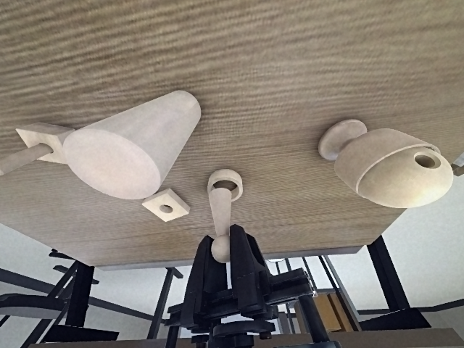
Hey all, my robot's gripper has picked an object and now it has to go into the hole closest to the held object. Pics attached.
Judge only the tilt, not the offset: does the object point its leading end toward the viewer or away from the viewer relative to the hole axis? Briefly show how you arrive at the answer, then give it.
If it were straight, the object would be seen about 46° from end-on
It's seen about 53° from end-on
Its rear end leans 53 - 46 = 7° away from the viewer, so its leading end points toward the viewer
So: toward

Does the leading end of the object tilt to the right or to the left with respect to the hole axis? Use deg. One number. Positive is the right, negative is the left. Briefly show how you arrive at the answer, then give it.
Leading end at (220, 195)
50 mm back along its center line: (223, 245)
If it were straight, that would be at (216, 242)
The difference has a component of 7.1 px to the right
At about 1.28 px/mm, that's 7.1 / 1.28 = 5.5 mm
Its rear end leans asin(5.5 / 50) = 6° that way, so its leading end points to the left
So: -6

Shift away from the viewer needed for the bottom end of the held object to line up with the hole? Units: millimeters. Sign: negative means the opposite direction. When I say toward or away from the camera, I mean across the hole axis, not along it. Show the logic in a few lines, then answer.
Leading end at (220, 195), hole at (225, 191)
Gap along the axis ≈ 11.4 mm
Pushed straight in, it lands at (220, 187)
Its miss has a component of 3.2 px toward the viewer
Scale that way ≈ 0.63 px/mm
Offset = 3.2 / 0.63 = 5.1 mm
So: 5.1

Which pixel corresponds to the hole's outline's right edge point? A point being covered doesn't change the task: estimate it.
(239, 191)

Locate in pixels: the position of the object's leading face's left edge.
(208, 195)

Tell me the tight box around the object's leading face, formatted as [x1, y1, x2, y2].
[208, 187, 231, 201]

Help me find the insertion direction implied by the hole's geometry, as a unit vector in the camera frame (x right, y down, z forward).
[-0.02, -0.61, 0.79]

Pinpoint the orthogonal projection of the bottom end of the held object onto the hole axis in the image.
(224, 198)
